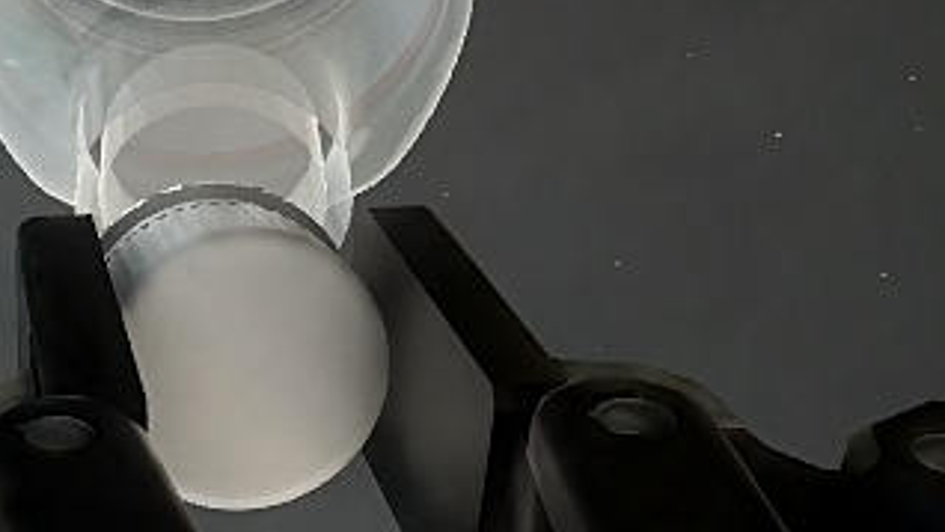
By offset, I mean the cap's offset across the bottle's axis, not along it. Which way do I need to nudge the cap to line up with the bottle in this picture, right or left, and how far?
Right, 0.7 mm
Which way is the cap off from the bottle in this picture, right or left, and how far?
Left, 0.7 mm
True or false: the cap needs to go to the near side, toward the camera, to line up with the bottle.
True
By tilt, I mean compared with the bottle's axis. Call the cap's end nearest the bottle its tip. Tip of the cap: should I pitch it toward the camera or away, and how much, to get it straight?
Toward, 18°
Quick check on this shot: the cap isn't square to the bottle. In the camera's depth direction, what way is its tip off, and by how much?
Away from the camera, 18°
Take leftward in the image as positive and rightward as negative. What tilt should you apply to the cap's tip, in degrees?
-10°
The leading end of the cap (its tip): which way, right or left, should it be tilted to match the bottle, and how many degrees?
Right, 10°
